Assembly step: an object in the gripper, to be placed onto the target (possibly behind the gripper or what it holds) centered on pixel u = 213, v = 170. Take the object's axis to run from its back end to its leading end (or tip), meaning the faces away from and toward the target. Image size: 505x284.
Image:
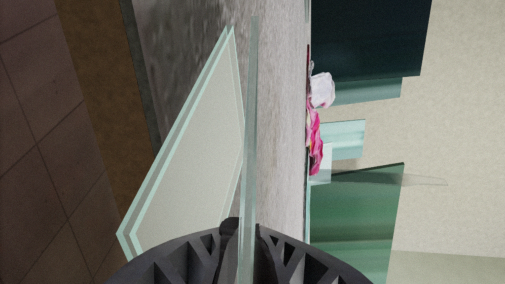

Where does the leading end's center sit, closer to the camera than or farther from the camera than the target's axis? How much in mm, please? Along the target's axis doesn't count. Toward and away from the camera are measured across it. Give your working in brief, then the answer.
Leading end at [245, 170], target at [213, 170]
Gap along the axis ≈ 17.6 mm
Pushed straight on, it lands at [207, 169]
Its miss has a component of 6.7 px closer to the camera
Scale that way ≈ 0.57 px/mm
Offset = 6.7 / 0.57 = 11.8 mm
Answer: Closer, 11.8 mm
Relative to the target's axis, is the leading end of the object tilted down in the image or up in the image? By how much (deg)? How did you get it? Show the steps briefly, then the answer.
Leading end at [245, 170]
10 mm back along its center line: [267, 171]
If it were straight, that would be at [267, 171]
The difference has a component of 0.1 px up in the image
At about 2.25 px/mm, that's 0.1 / 2.25 = 0.0 mm
Its back end leans asin(0.0 / 10) = 0° that way
Answer: 0 degrees
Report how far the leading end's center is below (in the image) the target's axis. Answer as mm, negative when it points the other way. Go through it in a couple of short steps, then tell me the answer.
Leading end at [245, 170], target at [213, 170]
Gap along the axis ≈ 17.6 mm
Pushed straight on, it lands at [207, 169]
Its miss has a component of 1.1 px up in the image
Scale that way ≈ 2.14 px/mm
Offset = 1.1 / 2.14 = 0.5 mm
Answer: -0.5
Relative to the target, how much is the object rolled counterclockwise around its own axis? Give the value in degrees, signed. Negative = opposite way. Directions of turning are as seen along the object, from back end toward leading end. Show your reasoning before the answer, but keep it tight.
Across its leading end, its midline runs from [243, 239] to [247, 81]
Matched to the target, that would run from [243, 235] to [247, 83]
So it's rolled about 3° clockwise
Answer: -3
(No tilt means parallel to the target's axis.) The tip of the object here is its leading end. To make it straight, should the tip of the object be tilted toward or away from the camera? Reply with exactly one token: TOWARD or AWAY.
AWAY
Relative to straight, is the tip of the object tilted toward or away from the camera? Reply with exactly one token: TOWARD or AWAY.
TOWARD
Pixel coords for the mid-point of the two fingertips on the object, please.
[246, 256]
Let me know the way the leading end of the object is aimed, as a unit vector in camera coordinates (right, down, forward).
[-1.00, -0.03, 0.00]
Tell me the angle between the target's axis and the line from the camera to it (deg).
75 degrees
